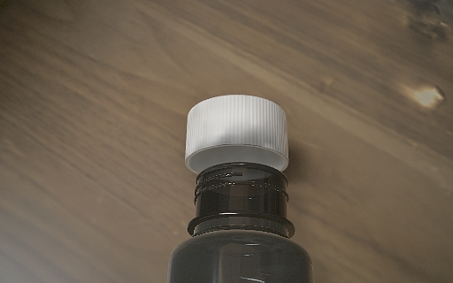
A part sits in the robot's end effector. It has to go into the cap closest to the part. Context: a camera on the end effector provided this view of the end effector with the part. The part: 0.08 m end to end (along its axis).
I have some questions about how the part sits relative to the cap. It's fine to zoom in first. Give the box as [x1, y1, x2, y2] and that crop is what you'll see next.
[150, 73, 360, 283]
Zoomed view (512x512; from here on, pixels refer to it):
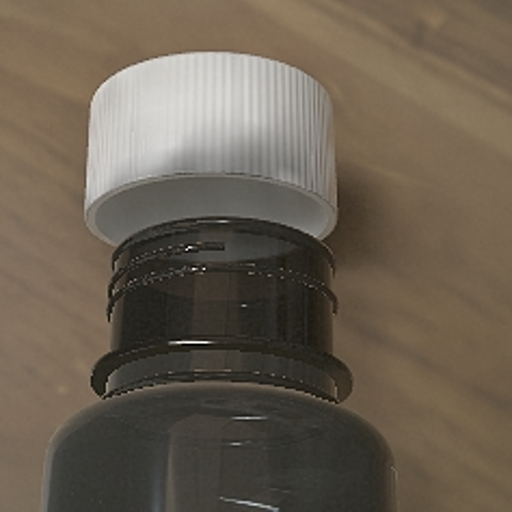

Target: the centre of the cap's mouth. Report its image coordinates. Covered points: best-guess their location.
(210, 222)

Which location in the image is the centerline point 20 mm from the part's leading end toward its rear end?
(221, 395)

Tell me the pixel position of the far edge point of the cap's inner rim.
(211, 261)

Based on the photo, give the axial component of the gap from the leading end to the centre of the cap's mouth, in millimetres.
6 mm

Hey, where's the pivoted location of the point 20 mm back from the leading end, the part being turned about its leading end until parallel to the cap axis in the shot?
(223, 398)

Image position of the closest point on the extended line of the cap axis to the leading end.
(210, 257)

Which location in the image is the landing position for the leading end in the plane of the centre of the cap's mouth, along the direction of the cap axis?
(223, 226)

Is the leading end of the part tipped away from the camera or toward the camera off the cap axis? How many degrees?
away, 4°

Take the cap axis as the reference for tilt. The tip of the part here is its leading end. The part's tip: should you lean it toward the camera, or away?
toward

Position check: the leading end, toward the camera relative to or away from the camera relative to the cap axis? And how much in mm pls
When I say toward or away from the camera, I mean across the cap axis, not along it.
away, 2 mm

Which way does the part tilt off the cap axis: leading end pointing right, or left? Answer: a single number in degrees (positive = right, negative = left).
1

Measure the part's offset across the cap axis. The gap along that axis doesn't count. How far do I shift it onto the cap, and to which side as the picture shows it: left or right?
2 mm to the left

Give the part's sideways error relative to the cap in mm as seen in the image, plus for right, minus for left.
+2 mm
